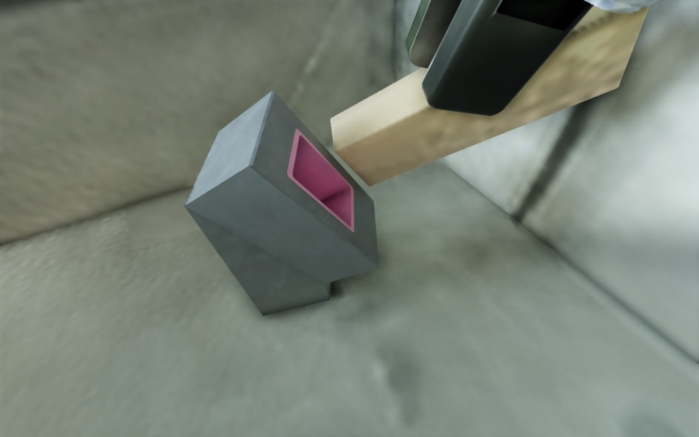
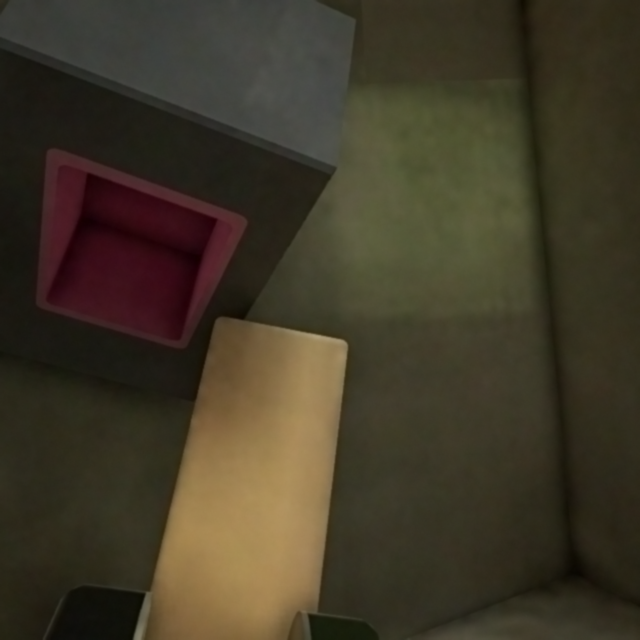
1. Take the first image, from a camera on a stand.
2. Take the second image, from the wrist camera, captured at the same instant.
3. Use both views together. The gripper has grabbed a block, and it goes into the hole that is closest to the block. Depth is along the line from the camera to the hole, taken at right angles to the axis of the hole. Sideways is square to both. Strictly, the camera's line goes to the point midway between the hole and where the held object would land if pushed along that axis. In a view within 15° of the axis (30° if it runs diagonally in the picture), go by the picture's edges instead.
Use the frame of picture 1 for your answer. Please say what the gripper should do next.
Swing the block's back end 2 degrees toward the camera, pivoting on its leading end. Turn it 11 degrees clockwise, as seen from its back end. Move the block 4.4 mm down in the image and 21.8 mm toward the camera. Then guide it straight in.
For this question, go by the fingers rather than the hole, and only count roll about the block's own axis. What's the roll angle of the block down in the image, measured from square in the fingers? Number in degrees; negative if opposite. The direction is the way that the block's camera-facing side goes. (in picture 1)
1
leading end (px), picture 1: (350, 155)
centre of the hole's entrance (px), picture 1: (326, 183)
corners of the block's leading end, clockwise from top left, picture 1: (328, 117), (363, 157), (369, 188), (333, 152)
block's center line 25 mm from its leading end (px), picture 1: (417, 121)
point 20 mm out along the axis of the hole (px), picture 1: (388, 152)
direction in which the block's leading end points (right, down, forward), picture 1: [-0.86, 0.34, 0.39]
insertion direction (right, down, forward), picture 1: [-0.84, 0.34, 0.43]
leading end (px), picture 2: (269, 370)
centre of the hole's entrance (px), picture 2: (129, 268)
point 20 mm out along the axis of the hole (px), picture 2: (73, 435)
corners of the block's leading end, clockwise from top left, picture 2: (216, 312), (350, 337), (310, 415), (205, 397)
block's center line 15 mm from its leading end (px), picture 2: (252, 485)
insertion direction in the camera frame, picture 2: [0.10, -0.83, 0.55]
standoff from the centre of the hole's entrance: 2.4 mm
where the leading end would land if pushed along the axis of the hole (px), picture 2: (272, 355)
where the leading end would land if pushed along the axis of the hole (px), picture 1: (344, 158)
